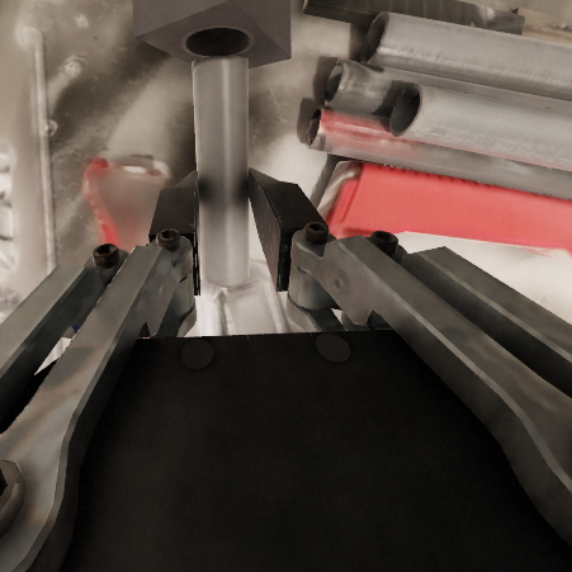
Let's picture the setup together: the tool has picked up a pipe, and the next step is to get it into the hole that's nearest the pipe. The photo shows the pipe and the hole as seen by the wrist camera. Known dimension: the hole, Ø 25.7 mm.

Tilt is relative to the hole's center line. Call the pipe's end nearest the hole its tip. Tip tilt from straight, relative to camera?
11° toward the camera.
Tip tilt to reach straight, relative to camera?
11° away from the camera.
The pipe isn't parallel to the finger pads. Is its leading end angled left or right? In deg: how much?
0°
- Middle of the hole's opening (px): (217, 43)
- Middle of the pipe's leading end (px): (219, 61)
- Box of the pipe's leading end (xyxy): [191, 55, 247, 66]
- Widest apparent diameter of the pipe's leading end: 56 px
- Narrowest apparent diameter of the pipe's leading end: 10 px
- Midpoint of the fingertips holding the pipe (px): (222, 174)
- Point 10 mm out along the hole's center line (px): (218, 69)
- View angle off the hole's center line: 67°
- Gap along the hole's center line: 7.7 mm
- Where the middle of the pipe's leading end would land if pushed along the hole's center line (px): (219, 41)
